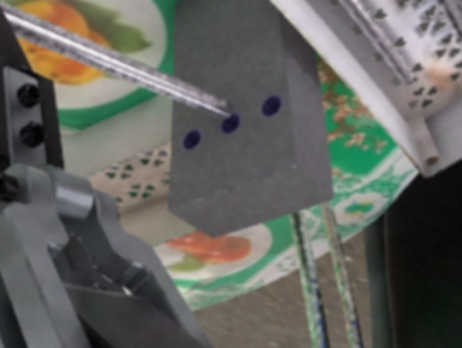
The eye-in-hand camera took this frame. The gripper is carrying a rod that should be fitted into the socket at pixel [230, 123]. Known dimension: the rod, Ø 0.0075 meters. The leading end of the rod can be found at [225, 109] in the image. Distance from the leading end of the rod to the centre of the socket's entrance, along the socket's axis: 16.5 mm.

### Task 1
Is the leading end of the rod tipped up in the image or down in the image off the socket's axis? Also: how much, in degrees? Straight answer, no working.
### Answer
10° up
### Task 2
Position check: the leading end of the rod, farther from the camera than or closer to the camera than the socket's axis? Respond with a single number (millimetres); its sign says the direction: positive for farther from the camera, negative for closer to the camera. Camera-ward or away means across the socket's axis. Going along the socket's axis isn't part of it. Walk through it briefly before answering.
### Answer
Leading end at [225, 109], socket at [230, 123]
Gap along the axis ≈ 16.5 mm
Pushed straight in, it lands at [247, 128]
Its miss has a component of 16.2 px closer to the camera
Scale that way ≈ 1.69 px/mm
Offset = 16.2 / 1.69 = 9.6 mm
=> -9.6
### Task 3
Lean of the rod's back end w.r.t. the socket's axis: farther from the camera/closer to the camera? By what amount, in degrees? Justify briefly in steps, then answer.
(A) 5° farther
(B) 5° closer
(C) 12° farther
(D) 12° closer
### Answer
Leading end at [225, 109]
50 mm back along its center line: [145, 76]
If it were straight, that would be at [144, 43]
The difference has a component of 16.9 px closer to the camera
At about 1.68 px/mm, that's 16.9 / 1.68 = 10.1 mm
Its back end leans asin(10.1 / 50) = 12° that way, so its leading end points farther from the camera
=> D
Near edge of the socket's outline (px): [236, 128]
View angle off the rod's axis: 36°
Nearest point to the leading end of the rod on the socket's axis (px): [208, 105]
